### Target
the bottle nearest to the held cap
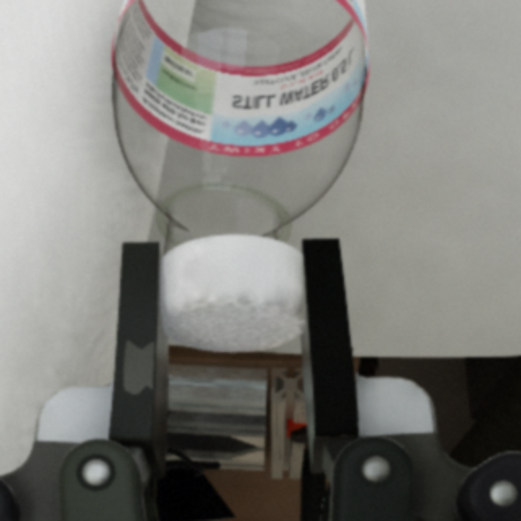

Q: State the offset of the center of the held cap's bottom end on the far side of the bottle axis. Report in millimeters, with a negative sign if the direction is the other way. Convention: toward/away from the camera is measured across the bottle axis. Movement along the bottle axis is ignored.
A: -7
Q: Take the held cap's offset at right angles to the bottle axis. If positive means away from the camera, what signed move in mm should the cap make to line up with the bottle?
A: +7 mm
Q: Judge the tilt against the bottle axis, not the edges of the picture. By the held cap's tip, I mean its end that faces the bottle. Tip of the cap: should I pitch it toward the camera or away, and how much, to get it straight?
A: Away, 5°
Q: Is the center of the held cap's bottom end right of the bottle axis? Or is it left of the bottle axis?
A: right
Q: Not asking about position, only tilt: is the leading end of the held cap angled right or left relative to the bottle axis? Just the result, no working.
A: left
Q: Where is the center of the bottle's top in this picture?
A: [219, 268]
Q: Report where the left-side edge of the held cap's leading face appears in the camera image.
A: [156, 268]
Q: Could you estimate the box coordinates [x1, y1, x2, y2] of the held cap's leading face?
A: [156, 233, 310, 301]
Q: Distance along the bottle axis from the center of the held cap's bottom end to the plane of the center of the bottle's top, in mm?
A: 4 mm
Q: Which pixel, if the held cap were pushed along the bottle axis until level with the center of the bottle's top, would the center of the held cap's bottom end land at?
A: [235, 250]
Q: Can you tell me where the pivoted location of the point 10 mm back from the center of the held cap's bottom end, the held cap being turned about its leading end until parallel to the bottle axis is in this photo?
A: [229, 317]
